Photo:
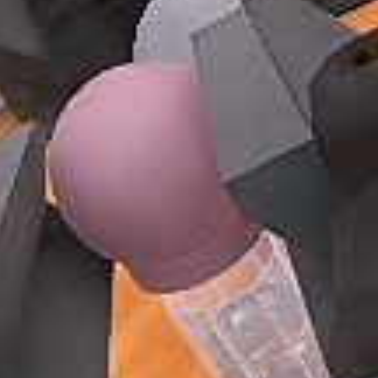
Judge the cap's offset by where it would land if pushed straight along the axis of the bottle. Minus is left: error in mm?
-0.8 mm

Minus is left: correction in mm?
0.8 mm

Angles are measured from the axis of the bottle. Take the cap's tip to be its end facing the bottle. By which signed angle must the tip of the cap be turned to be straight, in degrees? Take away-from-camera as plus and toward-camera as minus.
+8°

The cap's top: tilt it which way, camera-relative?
Toward the camera.
